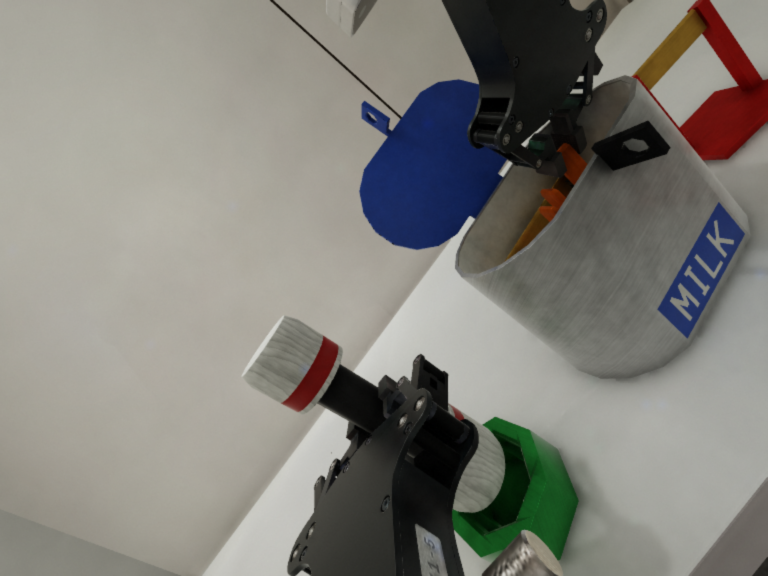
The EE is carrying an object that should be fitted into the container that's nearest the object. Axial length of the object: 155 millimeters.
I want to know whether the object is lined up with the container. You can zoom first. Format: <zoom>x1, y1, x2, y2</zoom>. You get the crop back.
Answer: <zoom>170, 206, 540, 576</zoom>
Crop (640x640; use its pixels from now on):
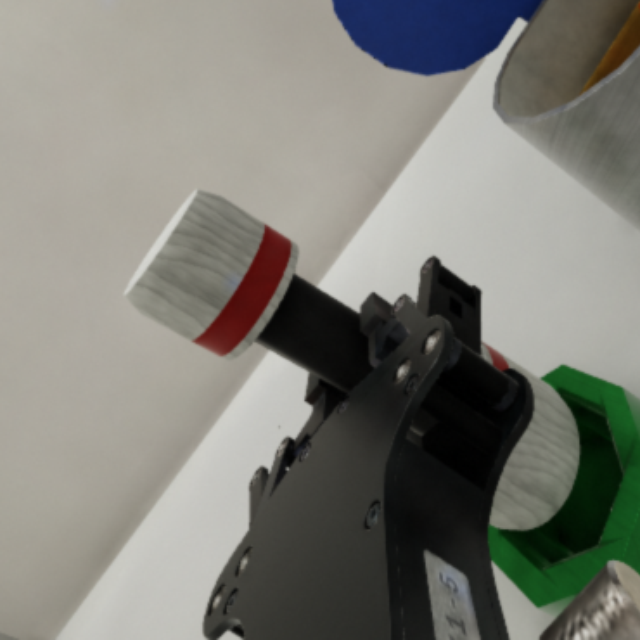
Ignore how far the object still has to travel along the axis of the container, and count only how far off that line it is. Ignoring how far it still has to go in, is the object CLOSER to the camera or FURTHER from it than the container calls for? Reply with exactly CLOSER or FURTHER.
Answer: FURTHER
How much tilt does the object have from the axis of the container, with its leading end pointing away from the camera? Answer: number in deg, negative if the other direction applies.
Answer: 1
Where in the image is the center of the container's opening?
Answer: (551, 470)
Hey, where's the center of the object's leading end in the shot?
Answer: (526, 454)
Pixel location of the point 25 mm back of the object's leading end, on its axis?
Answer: (477, 426)
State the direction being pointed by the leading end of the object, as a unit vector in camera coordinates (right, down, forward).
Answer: [0.78, 0.57, 0.27]
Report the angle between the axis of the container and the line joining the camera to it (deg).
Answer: 46
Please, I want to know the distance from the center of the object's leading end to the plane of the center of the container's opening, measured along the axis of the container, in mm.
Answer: 9.6
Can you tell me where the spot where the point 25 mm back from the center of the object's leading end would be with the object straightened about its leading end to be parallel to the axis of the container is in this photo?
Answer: (477, 425)
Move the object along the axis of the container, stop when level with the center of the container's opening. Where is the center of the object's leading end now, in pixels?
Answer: (544, 465)
